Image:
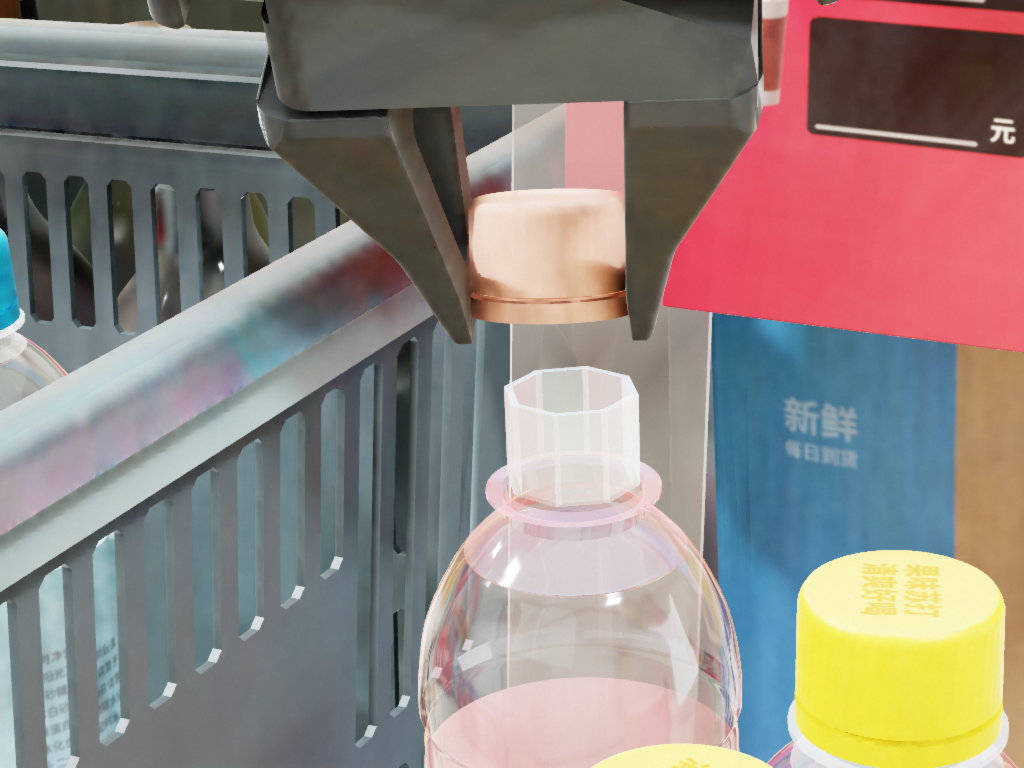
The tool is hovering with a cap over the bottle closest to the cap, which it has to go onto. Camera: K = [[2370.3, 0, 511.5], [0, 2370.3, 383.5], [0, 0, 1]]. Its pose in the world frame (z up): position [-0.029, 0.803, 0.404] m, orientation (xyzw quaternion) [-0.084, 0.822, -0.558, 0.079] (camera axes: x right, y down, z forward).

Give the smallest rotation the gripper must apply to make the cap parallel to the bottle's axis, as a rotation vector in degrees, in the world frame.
[-11, -2, 0]
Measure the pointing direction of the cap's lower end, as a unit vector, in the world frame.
[-0.04, 0.19, -0.98]
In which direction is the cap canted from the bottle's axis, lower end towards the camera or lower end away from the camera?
towards
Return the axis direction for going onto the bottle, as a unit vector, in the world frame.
[0.00, 0.00, -1.00]
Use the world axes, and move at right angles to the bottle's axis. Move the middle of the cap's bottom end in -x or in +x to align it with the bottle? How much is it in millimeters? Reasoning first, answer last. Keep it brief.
Move right ≈ 2.7 mm, along [-0.98, -0.22, 0.00]
Move away from the camera ≈ -6.8 mm, along [0.22, -0.98, 0.00]
x: 2.7 × -0.98 + -6.8 × 0.22 = -4.1 mm
=> -x, 4.1 mm
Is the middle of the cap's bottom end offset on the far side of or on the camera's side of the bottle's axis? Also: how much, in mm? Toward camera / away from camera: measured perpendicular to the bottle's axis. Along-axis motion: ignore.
far side, 6.8 mm
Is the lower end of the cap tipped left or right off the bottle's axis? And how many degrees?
0 degrees
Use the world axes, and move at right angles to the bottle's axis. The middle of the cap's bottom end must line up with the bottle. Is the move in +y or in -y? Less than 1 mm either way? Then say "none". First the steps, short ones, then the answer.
Move right ≈ 2.7 mm, along [-0.98, -0.22, 0.00]
Move away from the camera ≈ -6.8 mm, along [0.22, -0.98, 0.00]
y: 2.7 × -0.22 + -6.8 × -0.98 = 6.1 mm
=> +y
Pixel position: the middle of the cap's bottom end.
(553, 311)
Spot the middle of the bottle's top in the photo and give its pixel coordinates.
(570, 390)
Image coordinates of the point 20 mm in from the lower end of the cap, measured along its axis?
(549, 198)
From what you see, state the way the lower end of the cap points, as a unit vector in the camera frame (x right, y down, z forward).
[0.03, 0.98, 0.18]
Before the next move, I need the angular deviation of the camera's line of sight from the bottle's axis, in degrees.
68 degrees
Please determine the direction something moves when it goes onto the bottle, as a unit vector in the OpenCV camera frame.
[0.04, 0.93, 0.37]
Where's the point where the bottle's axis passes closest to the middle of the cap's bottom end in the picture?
(568, 323)
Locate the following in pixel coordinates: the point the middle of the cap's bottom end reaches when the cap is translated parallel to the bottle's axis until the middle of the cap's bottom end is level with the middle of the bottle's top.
(555, 377)
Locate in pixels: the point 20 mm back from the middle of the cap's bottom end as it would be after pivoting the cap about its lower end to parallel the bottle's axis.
(549, 203)
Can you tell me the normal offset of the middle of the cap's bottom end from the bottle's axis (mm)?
7.3 mm
